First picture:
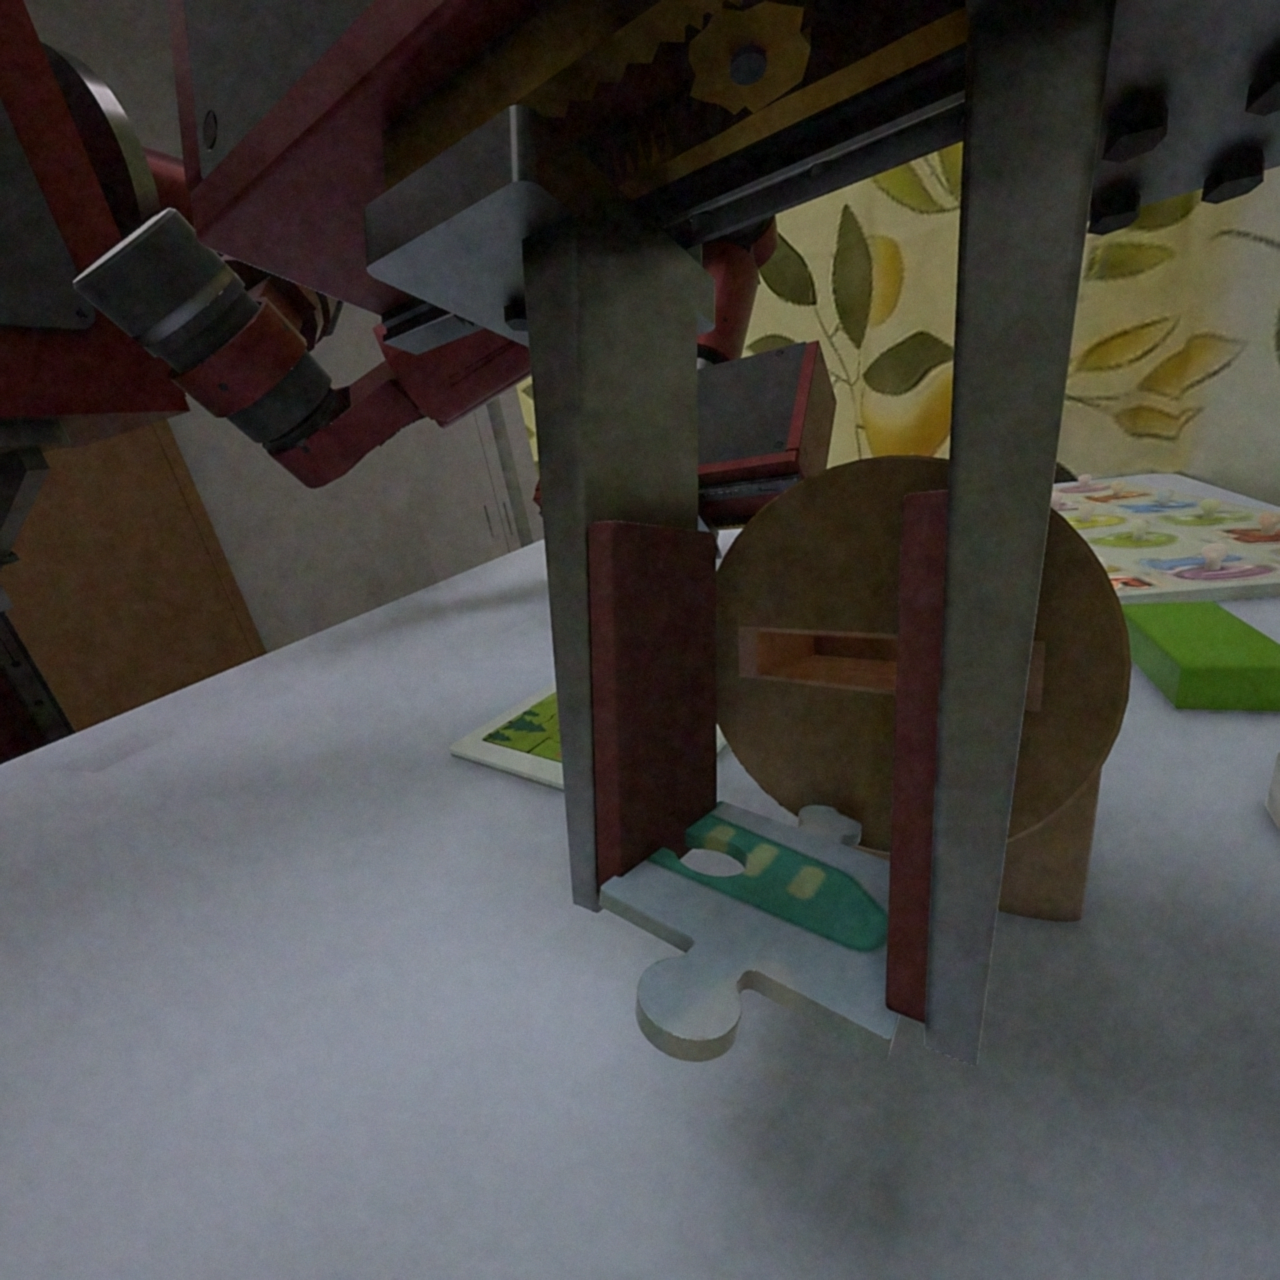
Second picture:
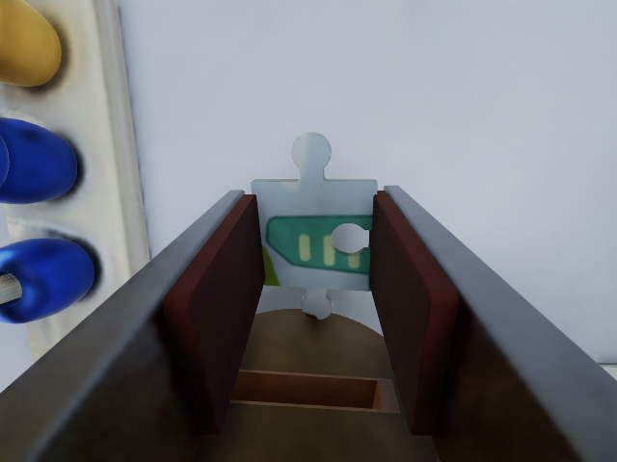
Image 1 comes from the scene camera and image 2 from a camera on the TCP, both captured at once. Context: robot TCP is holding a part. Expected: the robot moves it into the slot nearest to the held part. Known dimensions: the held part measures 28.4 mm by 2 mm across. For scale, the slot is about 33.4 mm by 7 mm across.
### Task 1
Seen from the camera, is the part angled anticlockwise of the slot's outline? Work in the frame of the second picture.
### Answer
No
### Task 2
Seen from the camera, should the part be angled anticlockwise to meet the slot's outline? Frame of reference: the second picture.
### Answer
Yes
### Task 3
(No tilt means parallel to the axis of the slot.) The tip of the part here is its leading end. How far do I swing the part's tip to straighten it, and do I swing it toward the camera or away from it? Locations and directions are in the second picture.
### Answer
2°, toward the camera
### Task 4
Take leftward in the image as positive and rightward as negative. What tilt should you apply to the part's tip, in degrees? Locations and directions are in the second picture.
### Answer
5°
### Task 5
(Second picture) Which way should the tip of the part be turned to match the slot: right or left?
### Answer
Left
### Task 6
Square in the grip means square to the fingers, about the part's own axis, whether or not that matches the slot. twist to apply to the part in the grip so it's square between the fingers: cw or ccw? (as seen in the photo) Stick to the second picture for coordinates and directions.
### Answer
ccw
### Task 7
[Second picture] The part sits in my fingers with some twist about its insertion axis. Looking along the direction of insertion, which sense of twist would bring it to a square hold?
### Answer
Counterclockwise
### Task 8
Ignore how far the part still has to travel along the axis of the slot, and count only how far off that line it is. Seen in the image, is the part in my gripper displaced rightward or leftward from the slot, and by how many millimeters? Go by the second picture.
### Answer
Rightward, 3.0 mm
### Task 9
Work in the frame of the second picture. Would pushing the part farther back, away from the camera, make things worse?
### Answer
Yes
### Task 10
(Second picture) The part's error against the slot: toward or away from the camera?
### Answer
Away
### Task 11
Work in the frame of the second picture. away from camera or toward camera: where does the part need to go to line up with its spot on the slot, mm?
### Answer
toward camera, 23.1 mm
